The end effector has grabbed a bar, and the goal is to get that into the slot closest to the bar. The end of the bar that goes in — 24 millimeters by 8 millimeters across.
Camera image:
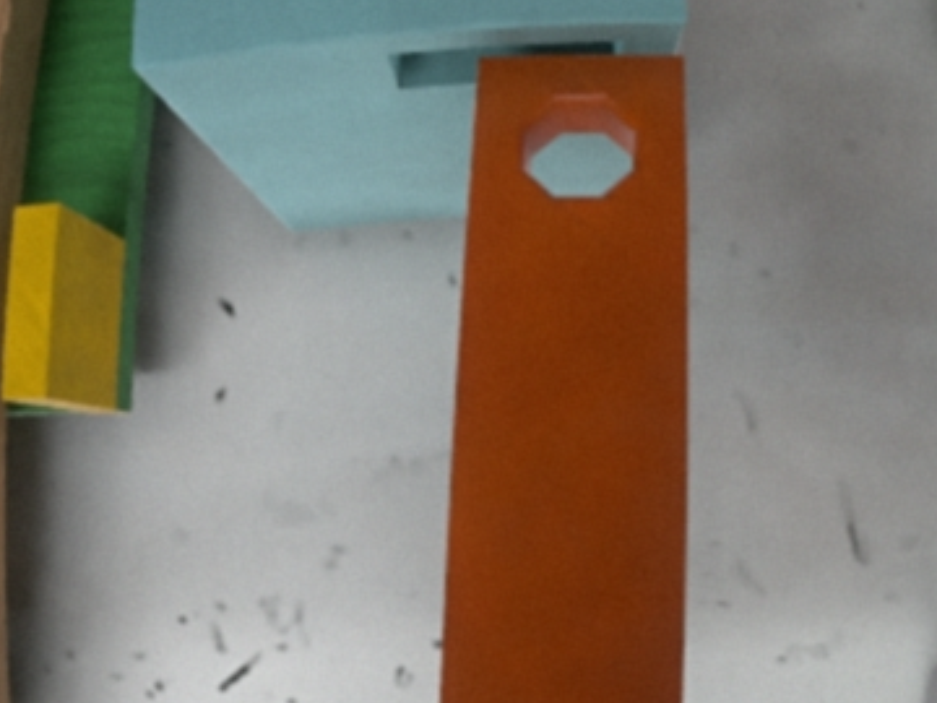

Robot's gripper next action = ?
Swing the bar's back end 5° to the right and 13° further from the camera, pivoting on its leading end. Turn it 5° clockwise, as seen from its back end. Move the bar 9.0 mm to the left. Then slide it straight in.

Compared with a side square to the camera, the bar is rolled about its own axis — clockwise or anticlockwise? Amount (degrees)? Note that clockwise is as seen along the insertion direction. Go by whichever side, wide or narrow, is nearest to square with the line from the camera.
anticlockwise, 4°

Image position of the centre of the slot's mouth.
(506, 64)

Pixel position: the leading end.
(582, 72)

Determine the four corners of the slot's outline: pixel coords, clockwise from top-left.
(387, 54), (623, 41), (616, 77), (398, 89)

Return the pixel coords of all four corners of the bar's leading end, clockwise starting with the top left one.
(478, 55), (684, 54), (682, 91), (487, 92)

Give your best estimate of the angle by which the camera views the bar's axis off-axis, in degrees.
55°

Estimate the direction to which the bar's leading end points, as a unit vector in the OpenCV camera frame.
[0.04, -0.99, 0.11]

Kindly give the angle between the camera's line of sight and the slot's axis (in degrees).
67°

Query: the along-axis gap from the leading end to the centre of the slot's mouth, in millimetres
1.8 mm

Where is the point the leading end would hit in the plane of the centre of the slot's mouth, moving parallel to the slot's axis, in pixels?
(581, 58)

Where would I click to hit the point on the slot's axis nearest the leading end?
(507, 77)
